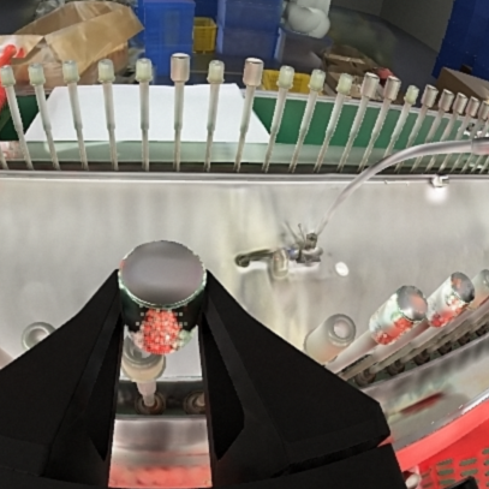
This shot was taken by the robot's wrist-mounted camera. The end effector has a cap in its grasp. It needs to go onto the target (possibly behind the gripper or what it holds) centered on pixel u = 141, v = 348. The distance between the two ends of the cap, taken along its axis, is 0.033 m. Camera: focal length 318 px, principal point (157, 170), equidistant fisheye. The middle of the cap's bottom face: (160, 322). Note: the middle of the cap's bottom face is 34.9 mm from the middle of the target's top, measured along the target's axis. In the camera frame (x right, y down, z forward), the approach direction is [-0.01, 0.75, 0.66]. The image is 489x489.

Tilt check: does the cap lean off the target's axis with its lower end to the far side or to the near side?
Near side

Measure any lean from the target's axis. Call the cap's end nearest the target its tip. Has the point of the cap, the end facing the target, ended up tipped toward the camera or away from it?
Toward the camera

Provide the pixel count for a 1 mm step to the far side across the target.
2.0

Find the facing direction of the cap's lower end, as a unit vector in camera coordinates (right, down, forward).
[-0.01, 0.82, 0.57]

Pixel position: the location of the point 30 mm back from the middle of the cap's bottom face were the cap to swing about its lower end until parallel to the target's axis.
(162, 285)

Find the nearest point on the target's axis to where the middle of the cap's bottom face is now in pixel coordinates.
(137, 321)

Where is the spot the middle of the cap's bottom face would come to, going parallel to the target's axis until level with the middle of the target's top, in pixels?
(159, 348)

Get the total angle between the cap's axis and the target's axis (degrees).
7°
